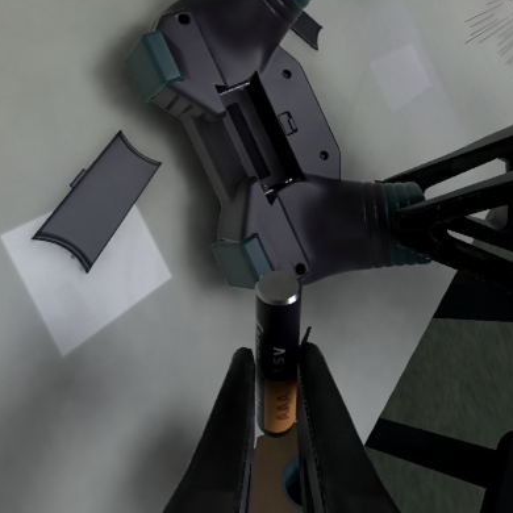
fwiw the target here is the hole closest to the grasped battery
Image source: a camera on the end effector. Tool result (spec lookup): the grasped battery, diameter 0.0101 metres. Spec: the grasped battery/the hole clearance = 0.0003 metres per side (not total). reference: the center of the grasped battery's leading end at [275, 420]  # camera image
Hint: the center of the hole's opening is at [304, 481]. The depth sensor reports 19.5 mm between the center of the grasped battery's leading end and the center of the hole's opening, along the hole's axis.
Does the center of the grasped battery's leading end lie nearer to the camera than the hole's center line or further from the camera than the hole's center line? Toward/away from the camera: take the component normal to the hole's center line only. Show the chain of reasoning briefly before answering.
Leading end at [275, 420], hole at [304, 481]
Gap along the axis ≈ 19.5 mm
Pushed straight in, it lands at [275, 464]
Its miss has a component of 13.7 px further from the camera
Scale that way ≈ 4.34 px/mm
Offset = 13.7 / 4.34 = 3.2 mm
So: further

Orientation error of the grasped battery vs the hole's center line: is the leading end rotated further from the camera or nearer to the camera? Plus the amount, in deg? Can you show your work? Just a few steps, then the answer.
Leading end at [275, 420]
30 mm back along its center line: [277, 334]
If it were straight, that would be at [276, 337]
The difference has a component of 3.5 px further from the camera
At about 3.83 px/mm, that's 3.5 / 3.83 = 0.9 mm
Its back end leans asin(0.9 / 30) = 2° that way, so its leading end points nearer to the camera
So: 2° nearer

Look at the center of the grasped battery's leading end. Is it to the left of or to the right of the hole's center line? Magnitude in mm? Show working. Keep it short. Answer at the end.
Leading end at [275, 420], hole at [304, 481]
Gap along the axis ≈ 19.5 mm
Pushed straight in, it lands at [275, 464]
Its miss has a component of 30.2 px to the left
Scale that way ≈ 3.71 px/mm
Offset = 30.2 / 3.71 = 8.1 mm
So: 8.1 mm left

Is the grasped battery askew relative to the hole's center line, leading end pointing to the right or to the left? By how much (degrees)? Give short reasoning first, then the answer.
Leading end at [275, 420]
30 mm back along its center line: [277, 334]
If it were straight, that would be at [276, 337]
The difference has a component of 0.7 px to the right
At about 4.42 px/mm, that's 0.7 / 4.42 = 0.2 mm
Its back end leans asin(0.2 / 30) = 0° that way
So: 0°

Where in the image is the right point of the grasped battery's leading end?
[294, 422]
